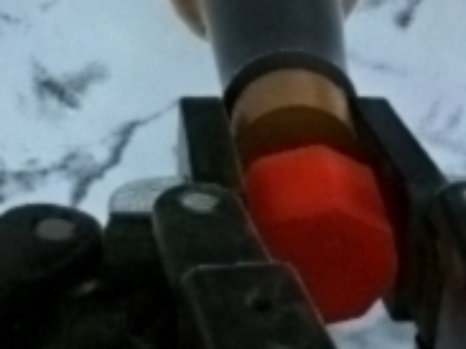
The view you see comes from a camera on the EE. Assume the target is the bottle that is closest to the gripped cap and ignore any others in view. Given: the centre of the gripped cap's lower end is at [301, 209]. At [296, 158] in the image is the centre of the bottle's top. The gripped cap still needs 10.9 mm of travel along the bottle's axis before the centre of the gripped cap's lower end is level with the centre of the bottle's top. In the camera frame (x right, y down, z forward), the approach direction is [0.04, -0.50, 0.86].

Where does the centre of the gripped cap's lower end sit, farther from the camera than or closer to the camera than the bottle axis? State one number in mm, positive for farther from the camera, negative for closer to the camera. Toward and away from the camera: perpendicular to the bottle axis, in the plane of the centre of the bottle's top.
2.3
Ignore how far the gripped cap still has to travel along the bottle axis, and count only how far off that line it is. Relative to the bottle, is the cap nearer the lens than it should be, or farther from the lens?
Farther
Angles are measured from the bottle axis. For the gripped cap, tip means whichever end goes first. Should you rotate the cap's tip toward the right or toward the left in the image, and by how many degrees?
Toward the right, 6°
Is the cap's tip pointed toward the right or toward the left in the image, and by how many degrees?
Toward the left, 6°
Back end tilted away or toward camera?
away
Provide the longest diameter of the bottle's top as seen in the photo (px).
125
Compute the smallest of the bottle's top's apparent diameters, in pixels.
103
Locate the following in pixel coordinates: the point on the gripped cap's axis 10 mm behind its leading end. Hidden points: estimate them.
[313, 252]
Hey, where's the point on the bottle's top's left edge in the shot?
[234, 166]
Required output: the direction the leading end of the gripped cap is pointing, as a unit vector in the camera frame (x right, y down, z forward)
[-0.07, -0.54, 0.84]
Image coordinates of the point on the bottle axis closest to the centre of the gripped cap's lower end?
[301, 197]
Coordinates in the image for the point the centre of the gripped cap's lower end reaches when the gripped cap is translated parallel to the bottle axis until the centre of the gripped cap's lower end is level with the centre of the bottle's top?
[296, 170]
